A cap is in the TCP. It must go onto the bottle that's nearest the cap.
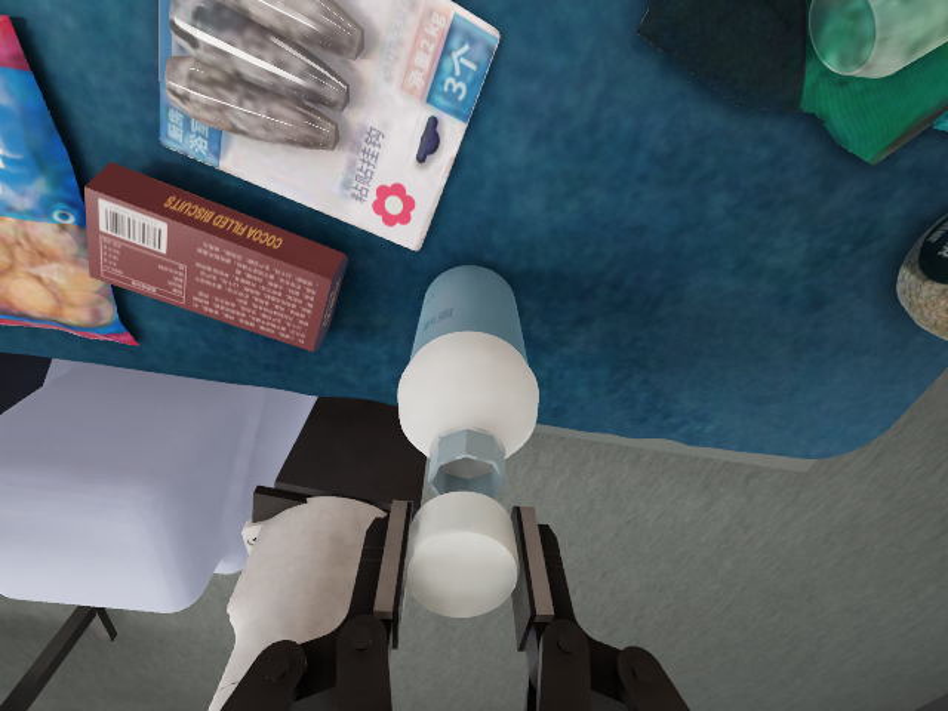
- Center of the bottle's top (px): (467,482)

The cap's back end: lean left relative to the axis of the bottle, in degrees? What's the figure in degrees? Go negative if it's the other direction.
-2

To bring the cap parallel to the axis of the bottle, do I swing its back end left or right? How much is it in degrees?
Left, 2°

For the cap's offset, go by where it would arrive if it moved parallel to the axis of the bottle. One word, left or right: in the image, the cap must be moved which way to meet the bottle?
right
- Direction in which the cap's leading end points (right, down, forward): [-0.04, -0.32, 0.95]

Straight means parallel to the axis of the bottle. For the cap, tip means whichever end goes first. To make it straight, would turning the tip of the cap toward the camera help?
Yes

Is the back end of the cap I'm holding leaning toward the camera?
Yes.
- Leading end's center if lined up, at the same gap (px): (466,530)

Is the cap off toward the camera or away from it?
away

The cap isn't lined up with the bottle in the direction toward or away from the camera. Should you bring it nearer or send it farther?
Nearer
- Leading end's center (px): (461,534)
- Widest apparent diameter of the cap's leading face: 103 px
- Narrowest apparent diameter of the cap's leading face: 83 px
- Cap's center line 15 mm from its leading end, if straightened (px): (460,577)
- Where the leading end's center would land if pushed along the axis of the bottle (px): (462,486)
